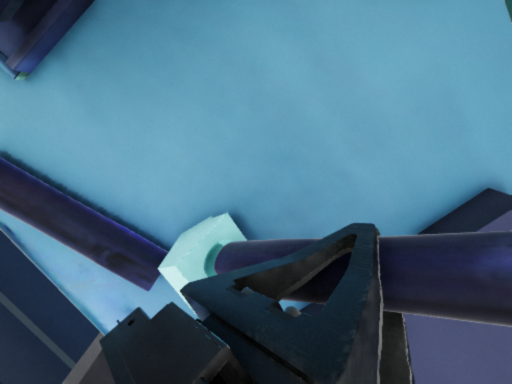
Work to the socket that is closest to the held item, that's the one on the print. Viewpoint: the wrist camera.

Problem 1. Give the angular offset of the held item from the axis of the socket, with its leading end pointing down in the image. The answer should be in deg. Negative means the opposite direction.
-6
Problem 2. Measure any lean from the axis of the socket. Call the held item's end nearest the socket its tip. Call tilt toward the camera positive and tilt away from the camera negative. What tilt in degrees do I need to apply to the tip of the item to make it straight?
-5°
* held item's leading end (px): [232, 266]
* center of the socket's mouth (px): [227, 267]
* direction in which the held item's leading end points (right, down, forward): [-0.75, 0.16, 0.64]
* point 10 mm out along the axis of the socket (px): [236, 266]
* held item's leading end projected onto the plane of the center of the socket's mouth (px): [227, 267]
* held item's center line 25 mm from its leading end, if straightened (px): [257, 263]
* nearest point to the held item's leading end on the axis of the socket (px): [232, 266]
